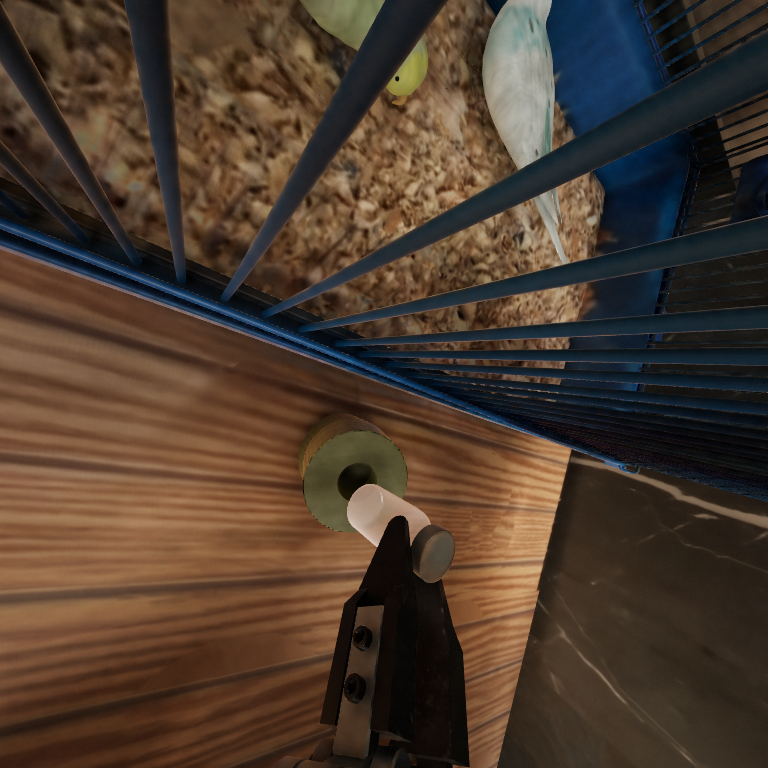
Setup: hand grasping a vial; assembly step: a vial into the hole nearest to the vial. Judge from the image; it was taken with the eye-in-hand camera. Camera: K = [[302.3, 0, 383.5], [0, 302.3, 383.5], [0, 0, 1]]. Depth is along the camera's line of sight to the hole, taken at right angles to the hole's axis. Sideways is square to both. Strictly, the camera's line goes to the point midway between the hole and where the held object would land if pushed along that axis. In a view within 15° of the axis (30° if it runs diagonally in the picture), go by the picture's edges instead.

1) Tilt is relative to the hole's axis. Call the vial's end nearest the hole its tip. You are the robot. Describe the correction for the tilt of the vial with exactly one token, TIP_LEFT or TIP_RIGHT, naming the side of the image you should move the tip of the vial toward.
TIP_RIGHT
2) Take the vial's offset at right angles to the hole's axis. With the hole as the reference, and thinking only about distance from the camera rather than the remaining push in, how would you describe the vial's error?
Closer to the camera than the target
